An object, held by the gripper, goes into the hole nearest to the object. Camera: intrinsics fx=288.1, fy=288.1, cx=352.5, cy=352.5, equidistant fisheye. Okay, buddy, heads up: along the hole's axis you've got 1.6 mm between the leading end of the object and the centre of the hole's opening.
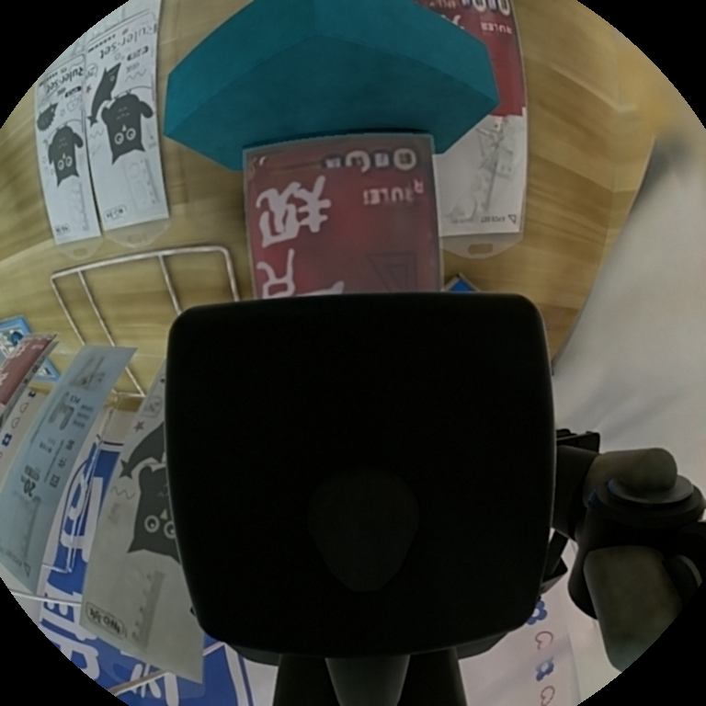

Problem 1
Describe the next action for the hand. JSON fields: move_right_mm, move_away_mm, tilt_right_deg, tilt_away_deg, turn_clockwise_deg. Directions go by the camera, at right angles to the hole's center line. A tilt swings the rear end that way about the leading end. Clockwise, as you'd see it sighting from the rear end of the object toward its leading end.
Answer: {"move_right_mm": -1.6, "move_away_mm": 0.3, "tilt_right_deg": 0, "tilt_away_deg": 3, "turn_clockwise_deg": 0}
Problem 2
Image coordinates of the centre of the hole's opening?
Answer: (332, 132)
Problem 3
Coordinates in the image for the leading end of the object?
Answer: (336, 134)
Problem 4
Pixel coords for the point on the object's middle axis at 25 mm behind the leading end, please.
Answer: (340, 186)
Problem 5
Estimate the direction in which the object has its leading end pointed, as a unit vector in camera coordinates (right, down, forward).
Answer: [-0.08, -0.95, -0.31]
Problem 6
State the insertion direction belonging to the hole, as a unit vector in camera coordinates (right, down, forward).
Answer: [-0.07, -0.93, -0.36]
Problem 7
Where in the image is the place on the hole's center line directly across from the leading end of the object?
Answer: (332, 135)
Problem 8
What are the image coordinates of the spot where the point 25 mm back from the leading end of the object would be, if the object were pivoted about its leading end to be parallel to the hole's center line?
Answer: (340, 186)
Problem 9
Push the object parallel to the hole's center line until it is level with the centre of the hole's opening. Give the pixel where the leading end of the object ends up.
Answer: (336, 131)
